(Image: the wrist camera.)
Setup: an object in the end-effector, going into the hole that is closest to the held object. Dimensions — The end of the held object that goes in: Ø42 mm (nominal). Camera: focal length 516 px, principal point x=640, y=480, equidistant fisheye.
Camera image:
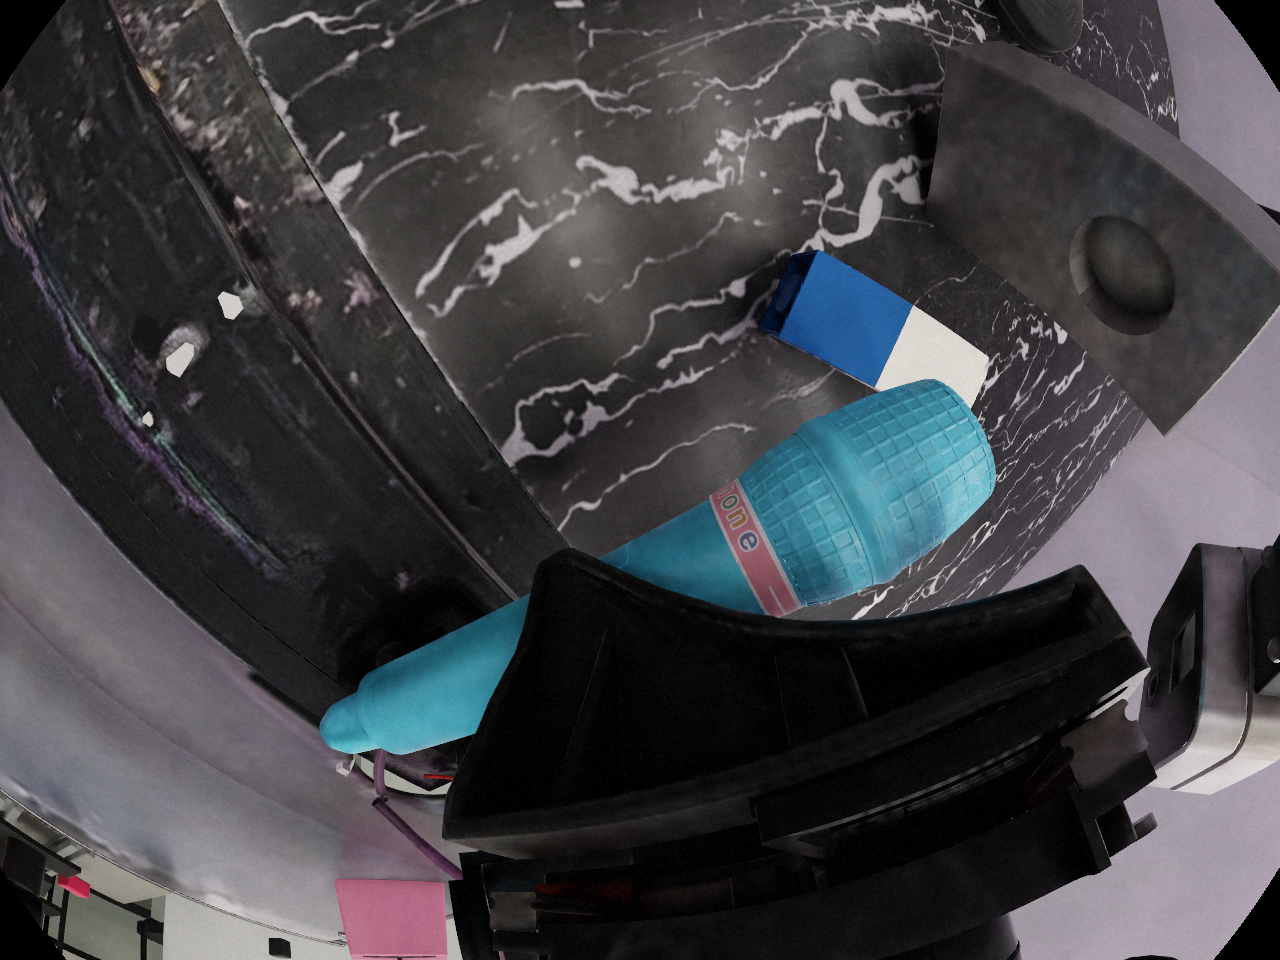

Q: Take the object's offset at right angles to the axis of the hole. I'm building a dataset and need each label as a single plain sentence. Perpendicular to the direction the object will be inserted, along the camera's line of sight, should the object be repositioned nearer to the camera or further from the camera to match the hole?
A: It should be repositioned nearer to the camera.

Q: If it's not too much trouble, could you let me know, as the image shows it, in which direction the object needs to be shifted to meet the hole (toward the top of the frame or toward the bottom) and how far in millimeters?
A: Toward the top of the frame, 3 mm

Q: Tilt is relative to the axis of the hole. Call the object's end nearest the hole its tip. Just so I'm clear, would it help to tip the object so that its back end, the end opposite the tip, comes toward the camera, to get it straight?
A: Yes

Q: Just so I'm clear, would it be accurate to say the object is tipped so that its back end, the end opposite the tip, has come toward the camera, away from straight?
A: No
